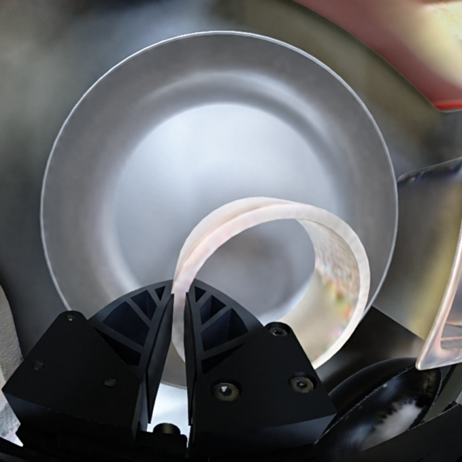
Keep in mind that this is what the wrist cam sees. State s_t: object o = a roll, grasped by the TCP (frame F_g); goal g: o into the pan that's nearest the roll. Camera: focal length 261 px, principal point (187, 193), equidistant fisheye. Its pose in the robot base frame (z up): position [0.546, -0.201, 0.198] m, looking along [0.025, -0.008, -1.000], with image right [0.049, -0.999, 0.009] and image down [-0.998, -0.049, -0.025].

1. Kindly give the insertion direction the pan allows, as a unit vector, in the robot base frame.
[0.00, 0.00, -1.00]
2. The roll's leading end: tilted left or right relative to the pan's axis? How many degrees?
1° right
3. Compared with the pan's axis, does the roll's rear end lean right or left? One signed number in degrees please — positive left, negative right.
+1
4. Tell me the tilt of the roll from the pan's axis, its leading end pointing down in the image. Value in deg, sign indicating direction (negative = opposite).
-3
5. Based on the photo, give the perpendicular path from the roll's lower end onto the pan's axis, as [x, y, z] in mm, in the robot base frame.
[31.0, 8.7, 0.0]
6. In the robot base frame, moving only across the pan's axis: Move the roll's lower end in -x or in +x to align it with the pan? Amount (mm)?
31.0 mm +x
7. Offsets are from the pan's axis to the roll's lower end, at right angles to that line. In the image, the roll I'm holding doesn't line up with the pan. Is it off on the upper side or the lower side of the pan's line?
lower
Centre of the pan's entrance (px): (241, 219)
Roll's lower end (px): (254, 273)
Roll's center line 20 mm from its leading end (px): (263, 286)
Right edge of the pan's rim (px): (396, 213)
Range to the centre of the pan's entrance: 15.1 cm
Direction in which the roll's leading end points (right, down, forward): [0.00, -0.03, 1.00]
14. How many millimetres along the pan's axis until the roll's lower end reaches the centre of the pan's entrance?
Unclear from nearly end-on: roughly 0 to 10 mm. A look from the side would help.
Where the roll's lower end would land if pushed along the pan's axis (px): (252, 271)
